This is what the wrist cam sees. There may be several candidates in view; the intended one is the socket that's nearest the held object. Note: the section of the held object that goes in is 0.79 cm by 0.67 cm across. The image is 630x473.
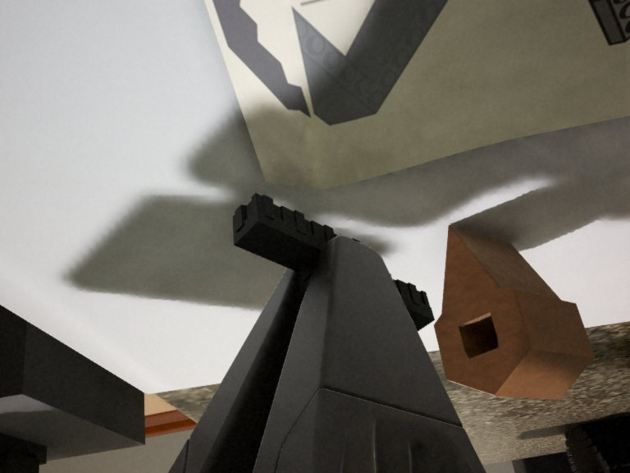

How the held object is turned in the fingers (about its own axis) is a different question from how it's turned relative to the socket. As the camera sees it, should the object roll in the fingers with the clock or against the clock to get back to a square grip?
with the clock

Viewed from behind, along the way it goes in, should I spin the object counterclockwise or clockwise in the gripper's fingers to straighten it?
clockwise

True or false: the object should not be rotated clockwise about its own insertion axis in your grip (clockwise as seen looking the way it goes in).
False

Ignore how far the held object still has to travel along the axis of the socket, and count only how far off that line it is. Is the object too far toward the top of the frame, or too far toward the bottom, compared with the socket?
Too far toward the top

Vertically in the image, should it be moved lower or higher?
Lower

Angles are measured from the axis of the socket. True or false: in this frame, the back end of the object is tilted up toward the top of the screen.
True

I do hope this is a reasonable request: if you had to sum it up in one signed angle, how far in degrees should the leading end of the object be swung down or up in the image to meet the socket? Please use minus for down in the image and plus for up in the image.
+11°

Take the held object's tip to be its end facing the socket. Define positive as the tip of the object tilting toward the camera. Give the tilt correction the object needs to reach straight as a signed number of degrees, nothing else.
-4

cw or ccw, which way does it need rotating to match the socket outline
cw

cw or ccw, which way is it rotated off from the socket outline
ccw

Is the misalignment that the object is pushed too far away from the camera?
No
